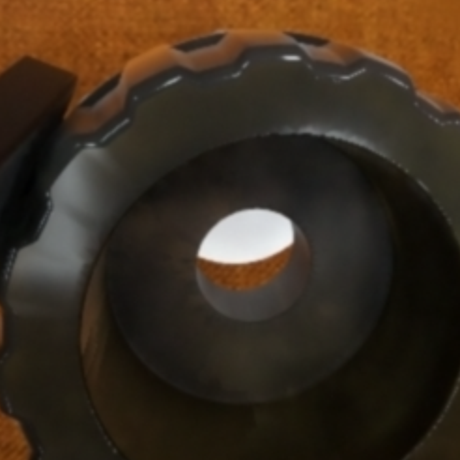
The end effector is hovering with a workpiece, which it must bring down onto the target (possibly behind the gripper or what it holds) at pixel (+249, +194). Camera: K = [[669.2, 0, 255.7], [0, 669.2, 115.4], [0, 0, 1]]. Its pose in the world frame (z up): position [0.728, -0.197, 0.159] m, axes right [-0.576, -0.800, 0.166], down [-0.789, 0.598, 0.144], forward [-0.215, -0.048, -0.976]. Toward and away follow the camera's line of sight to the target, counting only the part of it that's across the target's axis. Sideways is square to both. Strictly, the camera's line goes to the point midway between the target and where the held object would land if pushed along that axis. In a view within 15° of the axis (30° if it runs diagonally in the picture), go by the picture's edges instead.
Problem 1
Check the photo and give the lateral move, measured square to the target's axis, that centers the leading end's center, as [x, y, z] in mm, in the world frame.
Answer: [-1.0, -4.2, 0.0]
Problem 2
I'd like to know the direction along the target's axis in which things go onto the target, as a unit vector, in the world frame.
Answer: [0.00, 0.00, -1.00]
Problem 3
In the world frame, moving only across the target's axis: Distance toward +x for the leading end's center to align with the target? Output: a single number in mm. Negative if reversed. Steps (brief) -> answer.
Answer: Move to the right ≈ 4.3 mm, along [-0.16, -0.99, 0.00]
Move further from the camera ≈ 0.3 mm, along [-0.99, 0.16, 0.00]
x: 4.3 × -0.16 + 0.3 × -0.99 = -1.0 mm
Answer: -1.0
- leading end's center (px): [241, 238]
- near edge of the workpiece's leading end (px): [143, 52]
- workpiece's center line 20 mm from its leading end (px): [264, 289]
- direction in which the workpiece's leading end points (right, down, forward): [-0.16, -0.12, 0.98]
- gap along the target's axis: 18.6 mm
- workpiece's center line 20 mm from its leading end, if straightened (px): [266, 292]
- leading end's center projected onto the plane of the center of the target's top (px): [226, 203]
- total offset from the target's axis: 4.3 mm
